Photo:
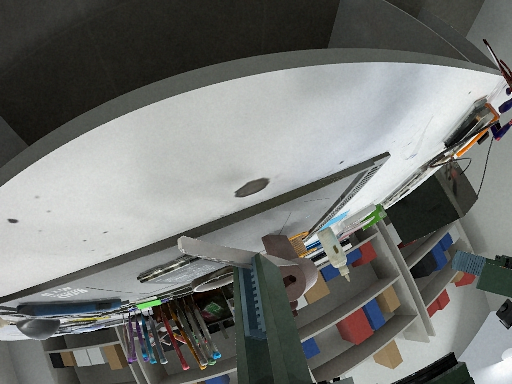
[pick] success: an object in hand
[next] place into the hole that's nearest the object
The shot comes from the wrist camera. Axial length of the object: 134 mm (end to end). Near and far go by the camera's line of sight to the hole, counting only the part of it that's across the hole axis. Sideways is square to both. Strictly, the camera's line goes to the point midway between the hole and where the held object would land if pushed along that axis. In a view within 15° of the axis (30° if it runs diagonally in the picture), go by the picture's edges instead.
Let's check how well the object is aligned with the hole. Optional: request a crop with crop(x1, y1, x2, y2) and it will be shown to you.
crop(230, 220, 330, 320)
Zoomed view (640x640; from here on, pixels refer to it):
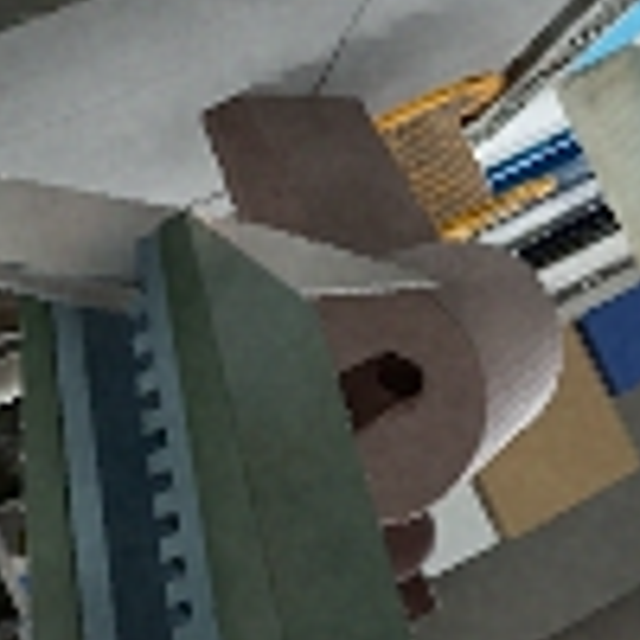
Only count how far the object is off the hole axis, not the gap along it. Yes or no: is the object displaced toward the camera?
Yes
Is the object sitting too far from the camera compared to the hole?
No
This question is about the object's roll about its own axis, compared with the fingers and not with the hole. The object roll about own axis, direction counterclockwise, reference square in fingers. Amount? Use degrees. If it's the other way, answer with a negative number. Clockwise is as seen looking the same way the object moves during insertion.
-5
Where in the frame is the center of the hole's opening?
(356,400)
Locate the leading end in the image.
(378,304)
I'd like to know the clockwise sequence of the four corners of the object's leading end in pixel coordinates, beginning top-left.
(318,323), (438,279), (439,284), (320,329)
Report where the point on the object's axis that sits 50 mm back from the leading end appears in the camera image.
(234,278)
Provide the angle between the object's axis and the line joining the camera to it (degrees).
19°
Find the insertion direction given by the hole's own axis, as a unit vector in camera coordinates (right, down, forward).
[0.46, 0.18, 0.87]
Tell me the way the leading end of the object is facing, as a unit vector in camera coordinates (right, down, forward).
[0.45, 0.36, 0.81]
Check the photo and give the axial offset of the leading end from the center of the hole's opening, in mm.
4.3 mm
